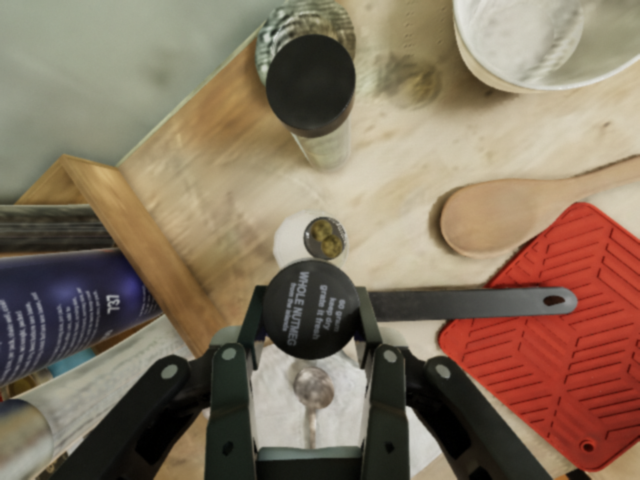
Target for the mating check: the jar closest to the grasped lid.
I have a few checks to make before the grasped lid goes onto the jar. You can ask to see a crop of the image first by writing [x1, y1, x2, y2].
[180, 130, 450, 400]
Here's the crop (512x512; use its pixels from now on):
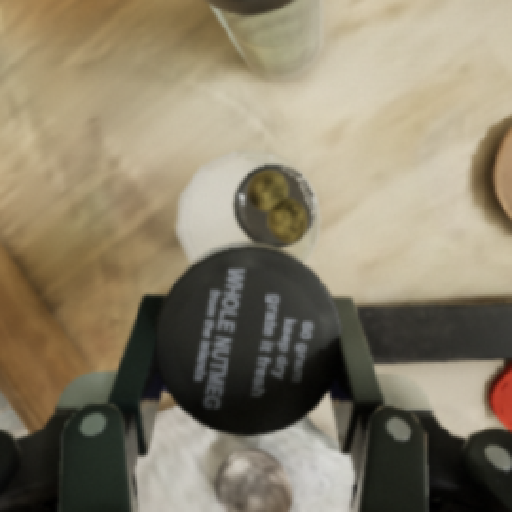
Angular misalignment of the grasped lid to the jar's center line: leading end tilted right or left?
Left
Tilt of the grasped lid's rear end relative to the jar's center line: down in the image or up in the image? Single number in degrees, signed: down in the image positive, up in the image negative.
-2
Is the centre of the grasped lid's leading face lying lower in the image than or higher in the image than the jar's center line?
Lower
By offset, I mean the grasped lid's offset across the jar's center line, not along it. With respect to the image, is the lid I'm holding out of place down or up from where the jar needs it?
down
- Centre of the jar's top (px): [244, 223]
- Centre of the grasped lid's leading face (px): [248, 327]
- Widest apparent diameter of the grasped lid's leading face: 172 px
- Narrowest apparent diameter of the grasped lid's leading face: 169 px
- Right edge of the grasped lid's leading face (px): [333, 325]
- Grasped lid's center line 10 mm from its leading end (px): [249, 338]
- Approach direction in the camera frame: [0.14, -0.05, 0.99]
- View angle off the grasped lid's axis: 17°
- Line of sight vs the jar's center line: 12°
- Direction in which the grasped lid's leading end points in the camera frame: [-0.07, -0.02, 1.00]
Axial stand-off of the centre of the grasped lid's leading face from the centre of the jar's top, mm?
Unclear when looking along the axis: about 5 to 19 mm. A look from the side would help.
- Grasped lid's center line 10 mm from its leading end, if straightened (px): [241, 339]
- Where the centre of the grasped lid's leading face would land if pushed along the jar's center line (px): [253, 318]
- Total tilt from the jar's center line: 12°
